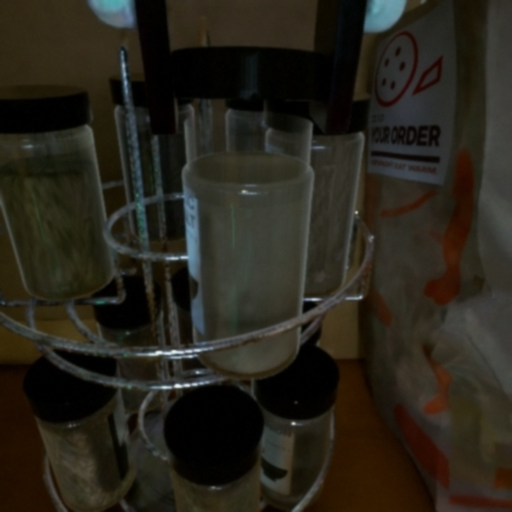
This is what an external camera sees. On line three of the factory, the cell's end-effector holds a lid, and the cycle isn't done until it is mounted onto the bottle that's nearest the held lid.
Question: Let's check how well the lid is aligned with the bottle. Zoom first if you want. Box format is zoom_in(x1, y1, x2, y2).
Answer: zoom_in(150, 30, 360, 240)
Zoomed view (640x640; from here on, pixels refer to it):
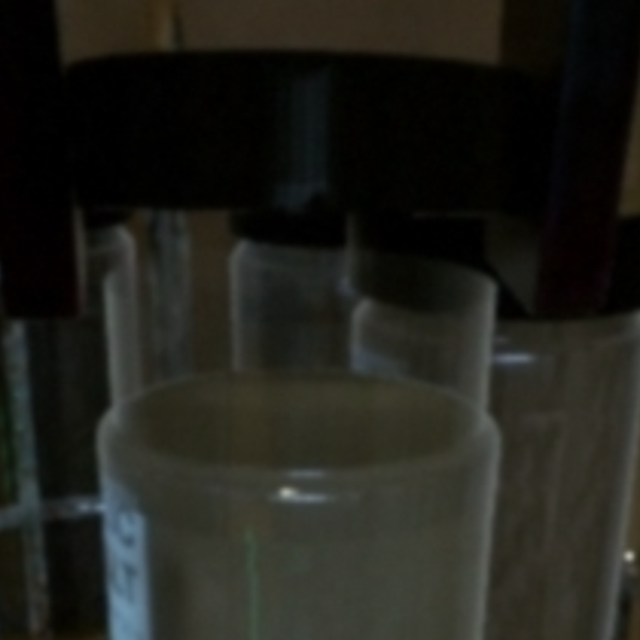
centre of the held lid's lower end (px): x=297, y=211
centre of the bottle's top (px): x=299, y=413
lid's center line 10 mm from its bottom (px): x=298, y=100
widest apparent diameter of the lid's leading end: 460 px
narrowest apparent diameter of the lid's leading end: 4 px
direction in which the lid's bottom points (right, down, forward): [-0.02, 0.93, 0.36]
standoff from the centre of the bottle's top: 20.5 mm
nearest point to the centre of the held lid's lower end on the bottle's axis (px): x=300, y=211
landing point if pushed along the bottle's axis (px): x=296, y=412
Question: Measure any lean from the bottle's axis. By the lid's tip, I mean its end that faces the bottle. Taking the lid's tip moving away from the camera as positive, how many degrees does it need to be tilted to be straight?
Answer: 7.9°
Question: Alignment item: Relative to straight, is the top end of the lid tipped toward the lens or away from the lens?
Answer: The top end is tipped 7.9° away from the lens.
